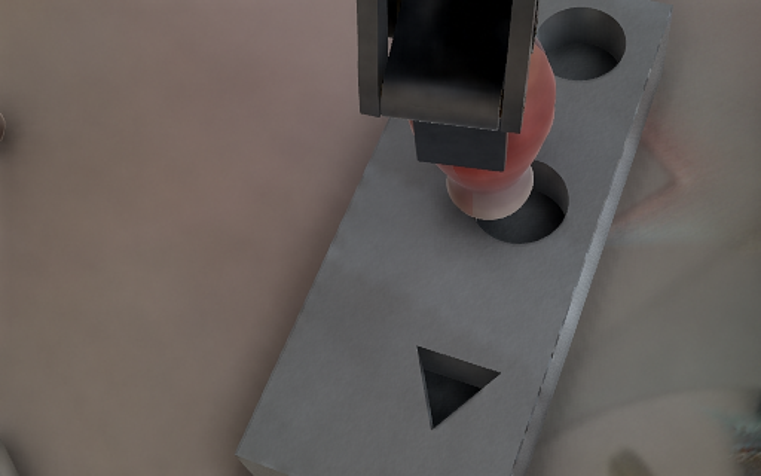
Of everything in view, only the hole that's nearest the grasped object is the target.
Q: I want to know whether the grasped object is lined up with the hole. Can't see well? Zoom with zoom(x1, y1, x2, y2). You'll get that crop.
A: zoom(390, 80, 630, 320)
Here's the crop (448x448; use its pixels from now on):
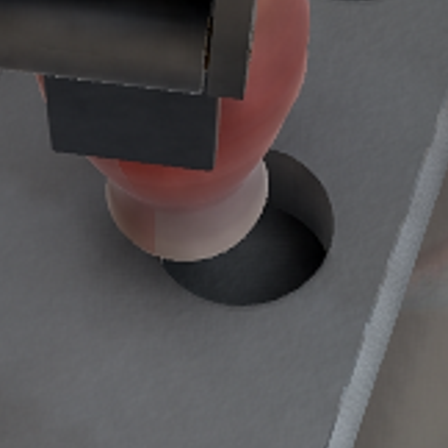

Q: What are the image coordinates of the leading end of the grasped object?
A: (187, 195)

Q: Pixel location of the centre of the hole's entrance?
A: (242, 223)

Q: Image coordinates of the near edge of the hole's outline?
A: (248, 305)

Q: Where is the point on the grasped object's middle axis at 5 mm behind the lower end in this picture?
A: (186, 180)

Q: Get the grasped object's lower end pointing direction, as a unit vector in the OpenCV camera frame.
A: [0.15, 0.47, 0.87]

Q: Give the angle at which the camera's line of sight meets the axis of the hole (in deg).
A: 30°

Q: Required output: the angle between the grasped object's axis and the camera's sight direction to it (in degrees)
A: 31°

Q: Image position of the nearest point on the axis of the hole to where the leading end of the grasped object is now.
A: (240, 193)

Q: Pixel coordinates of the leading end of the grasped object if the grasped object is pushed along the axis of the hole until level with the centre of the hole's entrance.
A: (190, 225)

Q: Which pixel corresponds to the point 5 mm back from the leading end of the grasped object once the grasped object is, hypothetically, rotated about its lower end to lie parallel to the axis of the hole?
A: (186, 180)

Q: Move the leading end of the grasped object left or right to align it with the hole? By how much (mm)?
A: right, 9.1 mm
